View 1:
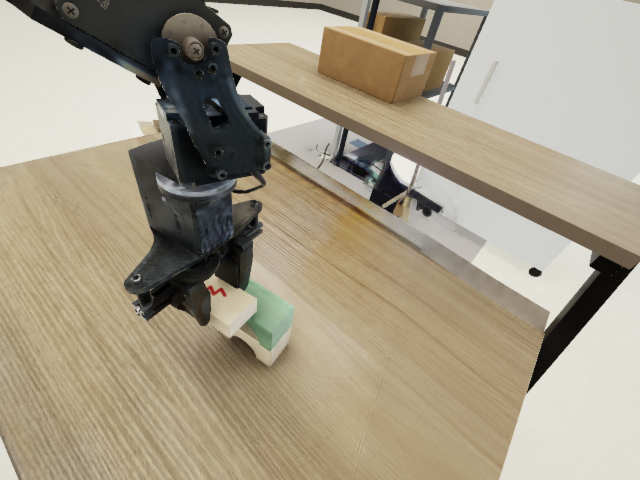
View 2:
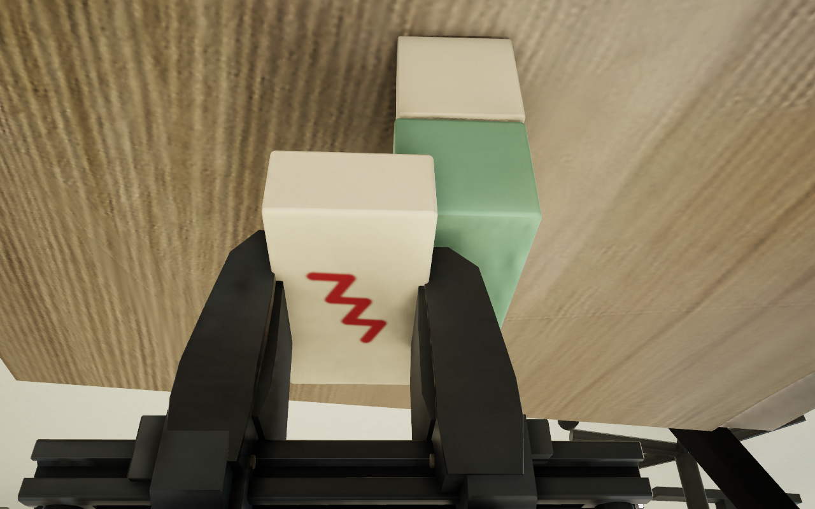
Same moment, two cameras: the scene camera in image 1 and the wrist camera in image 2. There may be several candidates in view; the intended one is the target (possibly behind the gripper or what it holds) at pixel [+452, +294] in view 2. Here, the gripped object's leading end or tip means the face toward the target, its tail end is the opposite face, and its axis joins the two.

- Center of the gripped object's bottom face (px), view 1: (214, 304)
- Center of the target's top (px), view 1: (253, 299)
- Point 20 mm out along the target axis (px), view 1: (254, 283)
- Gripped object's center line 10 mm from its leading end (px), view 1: (213, 296)
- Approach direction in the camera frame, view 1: [-0.17, 0.73, 0.67]
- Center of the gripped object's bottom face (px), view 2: (354, 256)
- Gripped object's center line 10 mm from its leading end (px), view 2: (352, 294)
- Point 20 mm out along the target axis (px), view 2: (457, 370)
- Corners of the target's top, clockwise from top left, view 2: (393, 213), (545, 216), (494, 352), (384, 350)
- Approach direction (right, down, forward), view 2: [-0.02, -0.82, 0.58]
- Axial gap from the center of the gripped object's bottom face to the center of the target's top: 2 mm
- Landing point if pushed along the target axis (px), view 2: (354, 247)
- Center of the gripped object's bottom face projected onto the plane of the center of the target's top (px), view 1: (214, 306)
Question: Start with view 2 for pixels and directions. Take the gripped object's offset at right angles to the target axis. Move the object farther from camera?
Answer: Yes
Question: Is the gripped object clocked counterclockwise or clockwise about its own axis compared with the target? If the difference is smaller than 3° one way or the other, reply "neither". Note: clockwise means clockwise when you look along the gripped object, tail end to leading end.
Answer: neither
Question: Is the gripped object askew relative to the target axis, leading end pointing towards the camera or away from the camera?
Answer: Away
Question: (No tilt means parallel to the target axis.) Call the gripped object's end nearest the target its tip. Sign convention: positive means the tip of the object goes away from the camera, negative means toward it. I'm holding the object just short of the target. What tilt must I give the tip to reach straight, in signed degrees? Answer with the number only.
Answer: -4
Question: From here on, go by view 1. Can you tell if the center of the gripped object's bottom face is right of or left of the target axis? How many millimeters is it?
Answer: 30 mm left
